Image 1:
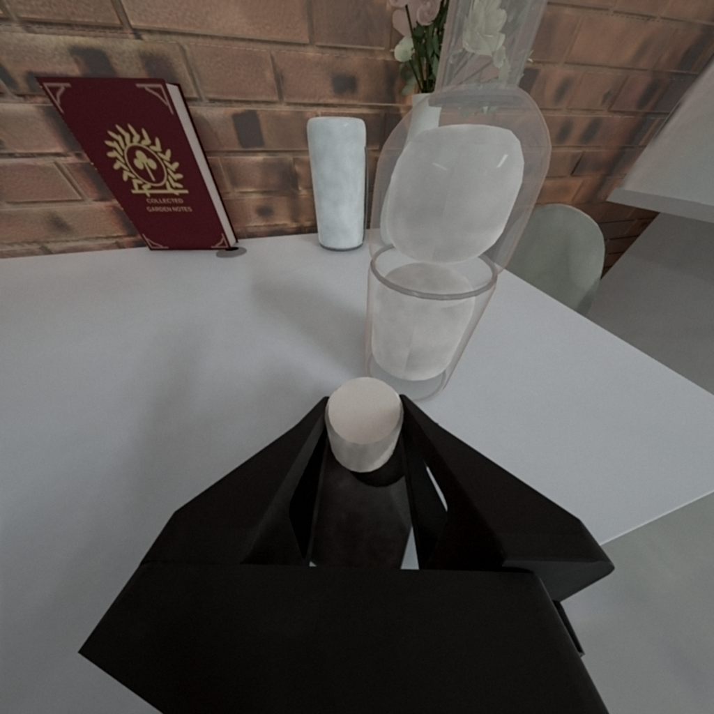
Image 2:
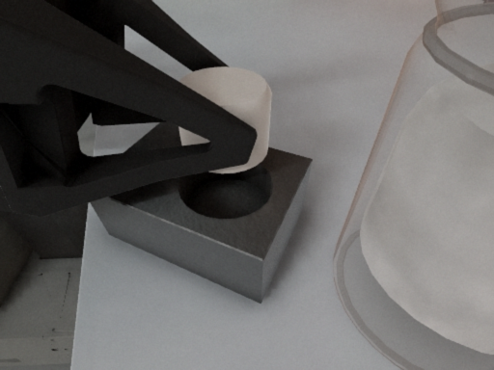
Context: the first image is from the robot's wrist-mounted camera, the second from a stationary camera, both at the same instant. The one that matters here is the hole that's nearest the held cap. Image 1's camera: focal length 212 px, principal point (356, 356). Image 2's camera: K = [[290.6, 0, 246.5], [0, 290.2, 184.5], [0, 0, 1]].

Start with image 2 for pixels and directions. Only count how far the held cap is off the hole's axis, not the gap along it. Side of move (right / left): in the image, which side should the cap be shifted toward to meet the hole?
Left
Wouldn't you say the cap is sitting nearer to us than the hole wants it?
No
